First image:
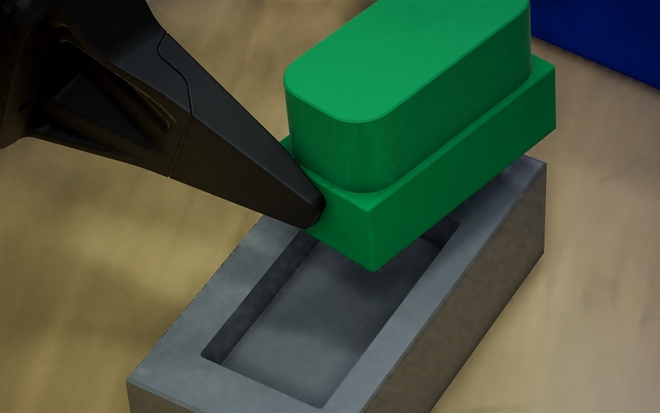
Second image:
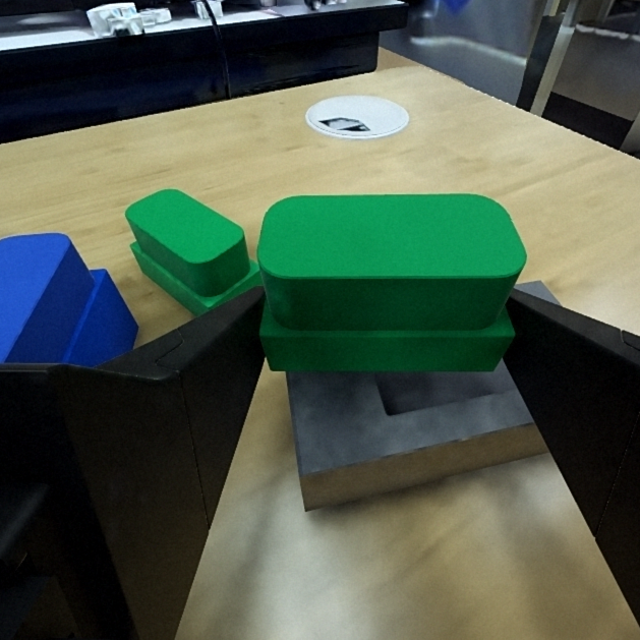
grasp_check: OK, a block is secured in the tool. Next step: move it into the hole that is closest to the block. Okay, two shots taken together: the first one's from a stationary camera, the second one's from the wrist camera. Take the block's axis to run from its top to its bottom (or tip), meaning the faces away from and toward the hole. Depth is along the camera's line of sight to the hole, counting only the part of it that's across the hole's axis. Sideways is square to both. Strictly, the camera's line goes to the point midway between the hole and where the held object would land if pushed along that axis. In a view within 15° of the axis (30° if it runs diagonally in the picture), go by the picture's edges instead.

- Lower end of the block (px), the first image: [417, 169]
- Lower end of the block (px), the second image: [377, 323]
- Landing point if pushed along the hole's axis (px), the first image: [418, 214]
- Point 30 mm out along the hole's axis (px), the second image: [487, 290]
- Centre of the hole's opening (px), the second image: [463, 350]
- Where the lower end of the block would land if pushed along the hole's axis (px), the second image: [373, 351]
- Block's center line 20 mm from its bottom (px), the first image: [412, 103]
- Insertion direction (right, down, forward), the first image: [0.04, 0.69, 0.72]
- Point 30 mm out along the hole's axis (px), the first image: [327, 197]
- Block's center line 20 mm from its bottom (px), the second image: [381, 283]
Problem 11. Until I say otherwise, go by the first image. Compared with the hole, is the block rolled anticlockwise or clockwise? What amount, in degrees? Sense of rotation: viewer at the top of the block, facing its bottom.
Clockwise, 13°
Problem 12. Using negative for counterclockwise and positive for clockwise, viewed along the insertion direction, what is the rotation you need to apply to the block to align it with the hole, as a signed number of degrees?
-13°
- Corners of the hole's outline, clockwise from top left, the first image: [344, 175], [461, 222], [320, 410], [198, 355]
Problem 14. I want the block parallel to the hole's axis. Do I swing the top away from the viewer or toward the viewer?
Toward
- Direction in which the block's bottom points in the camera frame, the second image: [0.03, 0.69, 0.72]
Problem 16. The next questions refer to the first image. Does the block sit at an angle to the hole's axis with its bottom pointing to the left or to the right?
Right
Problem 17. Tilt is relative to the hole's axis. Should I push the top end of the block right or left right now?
Right
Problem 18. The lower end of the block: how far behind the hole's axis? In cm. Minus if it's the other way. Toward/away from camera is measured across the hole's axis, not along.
2.18
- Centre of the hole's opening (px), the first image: [333, 287]
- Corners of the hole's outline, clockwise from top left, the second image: [358, 328], [521, 299], [579, 375], [386, 416]
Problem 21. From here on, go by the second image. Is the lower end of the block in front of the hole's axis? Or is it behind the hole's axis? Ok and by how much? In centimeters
In front, 1.14 cm
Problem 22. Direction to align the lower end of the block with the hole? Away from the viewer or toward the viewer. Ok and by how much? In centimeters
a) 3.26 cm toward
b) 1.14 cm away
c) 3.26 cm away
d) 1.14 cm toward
b
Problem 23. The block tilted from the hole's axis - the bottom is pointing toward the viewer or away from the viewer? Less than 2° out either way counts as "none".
Away
